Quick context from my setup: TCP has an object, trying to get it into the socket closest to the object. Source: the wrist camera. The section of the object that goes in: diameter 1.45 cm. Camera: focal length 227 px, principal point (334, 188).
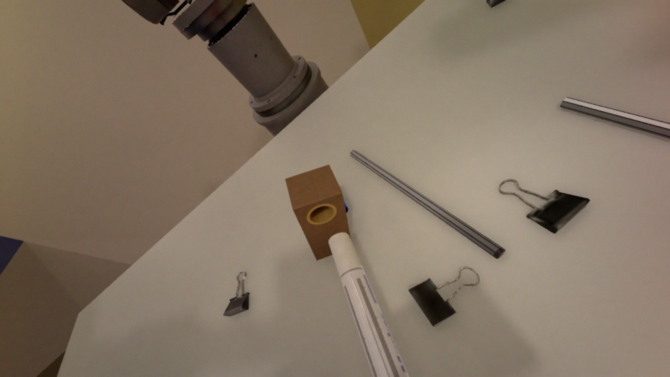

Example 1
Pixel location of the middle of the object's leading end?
(338, 238)
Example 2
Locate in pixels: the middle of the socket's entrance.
(321, 214)
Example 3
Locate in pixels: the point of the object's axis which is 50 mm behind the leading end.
(368, 317)
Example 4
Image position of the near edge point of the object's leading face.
(336, 232)
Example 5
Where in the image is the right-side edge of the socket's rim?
(333, 210)
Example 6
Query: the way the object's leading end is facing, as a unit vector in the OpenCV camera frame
[-0.30, -0.67, 0.68]
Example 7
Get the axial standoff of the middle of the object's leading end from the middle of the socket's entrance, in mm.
22.9 mm
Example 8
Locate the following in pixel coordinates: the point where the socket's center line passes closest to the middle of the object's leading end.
(331, 240)
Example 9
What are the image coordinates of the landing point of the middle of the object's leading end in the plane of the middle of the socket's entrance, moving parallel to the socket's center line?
(328, 213)
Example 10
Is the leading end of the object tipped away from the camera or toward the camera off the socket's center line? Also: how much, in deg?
Away, 1°
